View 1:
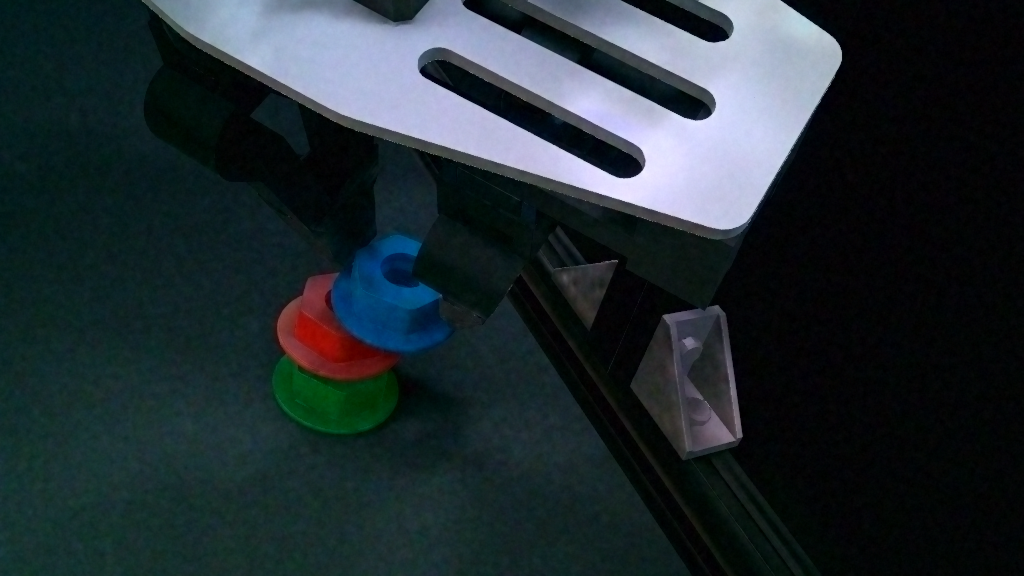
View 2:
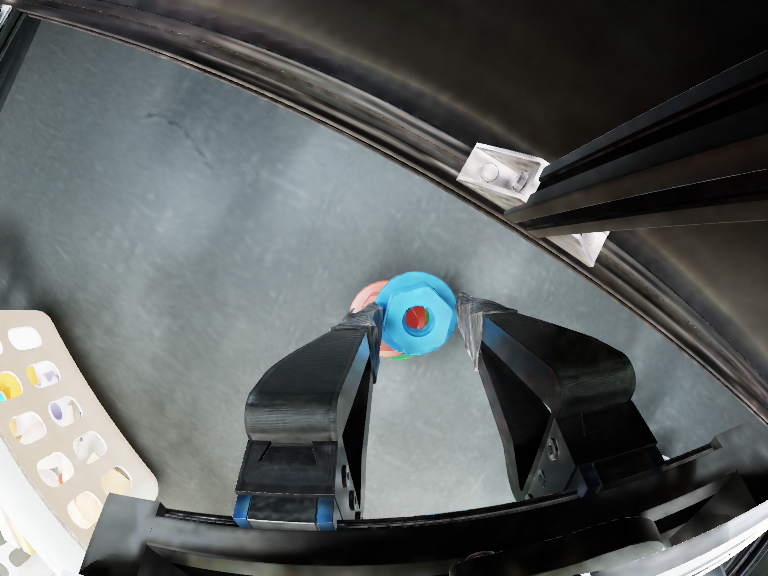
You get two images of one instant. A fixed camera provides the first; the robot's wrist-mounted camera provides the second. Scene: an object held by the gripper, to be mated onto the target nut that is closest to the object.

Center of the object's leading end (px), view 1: (396, 304)
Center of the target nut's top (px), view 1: (348, 301)
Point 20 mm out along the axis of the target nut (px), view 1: (360, 243)
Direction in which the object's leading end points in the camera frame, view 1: [-0.23, 0.69, 0.69]
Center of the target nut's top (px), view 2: (387, 323)
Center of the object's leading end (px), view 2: (415, 313)
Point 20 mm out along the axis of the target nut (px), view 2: (386, 333)
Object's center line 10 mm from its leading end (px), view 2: (418, 319)
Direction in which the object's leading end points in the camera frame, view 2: [-0.01, -0.16, 0.99]
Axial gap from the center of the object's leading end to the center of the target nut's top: 0.0041 m
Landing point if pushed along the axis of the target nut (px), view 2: (414, 311)
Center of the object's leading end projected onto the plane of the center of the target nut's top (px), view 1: (393, 315)
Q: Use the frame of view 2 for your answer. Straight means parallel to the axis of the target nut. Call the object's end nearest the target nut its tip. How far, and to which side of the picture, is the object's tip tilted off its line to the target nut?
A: 2° to the left
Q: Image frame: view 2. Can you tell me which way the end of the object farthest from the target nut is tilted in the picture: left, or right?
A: Right
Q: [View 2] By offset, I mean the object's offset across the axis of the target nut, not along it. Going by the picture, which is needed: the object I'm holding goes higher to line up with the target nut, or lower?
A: lower
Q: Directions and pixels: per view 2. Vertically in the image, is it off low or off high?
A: High
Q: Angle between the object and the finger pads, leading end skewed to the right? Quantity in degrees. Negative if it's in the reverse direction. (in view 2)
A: -1
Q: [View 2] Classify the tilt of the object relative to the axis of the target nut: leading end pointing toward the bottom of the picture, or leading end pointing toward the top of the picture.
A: Up
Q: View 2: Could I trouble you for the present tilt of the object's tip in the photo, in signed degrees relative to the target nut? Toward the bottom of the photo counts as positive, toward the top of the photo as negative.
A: -4°
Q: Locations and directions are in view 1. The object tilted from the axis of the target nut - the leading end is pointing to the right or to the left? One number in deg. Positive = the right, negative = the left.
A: 1
